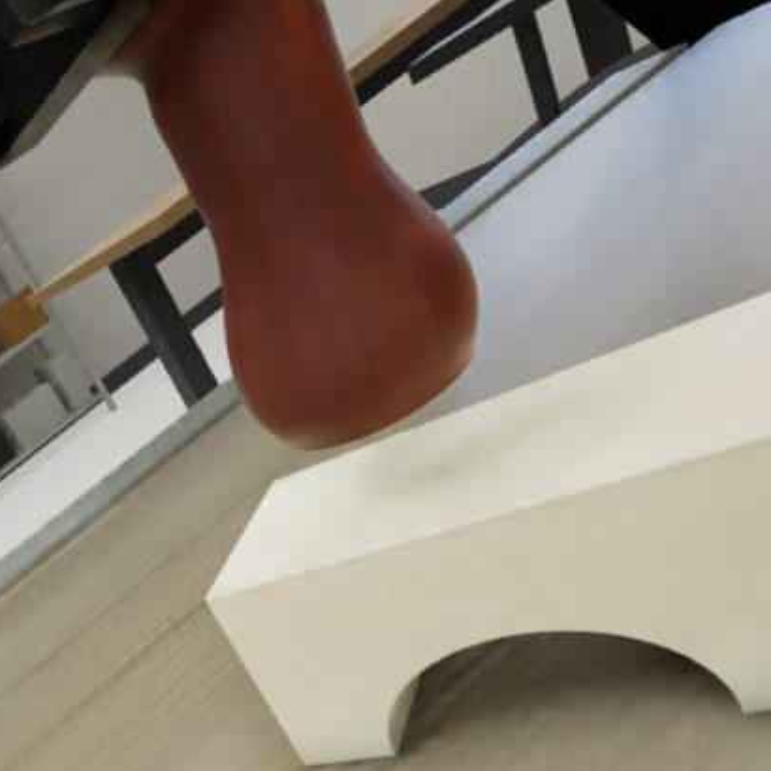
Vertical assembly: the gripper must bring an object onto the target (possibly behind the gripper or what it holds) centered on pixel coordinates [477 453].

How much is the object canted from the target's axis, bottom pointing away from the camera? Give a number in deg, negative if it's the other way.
+2.9
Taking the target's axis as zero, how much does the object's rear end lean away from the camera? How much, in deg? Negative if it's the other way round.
-2.9
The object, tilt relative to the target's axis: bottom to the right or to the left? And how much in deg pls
left, 1.6°
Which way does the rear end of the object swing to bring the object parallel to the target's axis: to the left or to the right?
left
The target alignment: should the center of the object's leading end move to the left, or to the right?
right
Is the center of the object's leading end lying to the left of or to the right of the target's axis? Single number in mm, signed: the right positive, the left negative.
-7.1
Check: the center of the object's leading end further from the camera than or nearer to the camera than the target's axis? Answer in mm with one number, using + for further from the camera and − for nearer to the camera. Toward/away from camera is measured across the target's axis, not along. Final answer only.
+5.2
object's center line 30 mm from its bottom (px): (261, 126)
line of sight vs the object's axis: 69.9°
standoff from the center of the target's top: 9.6 mm
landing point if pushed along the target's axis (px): (406, 468)
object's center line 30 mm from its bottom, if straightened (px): (253, 130)
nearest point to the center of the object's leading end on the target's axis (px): (445, 374)
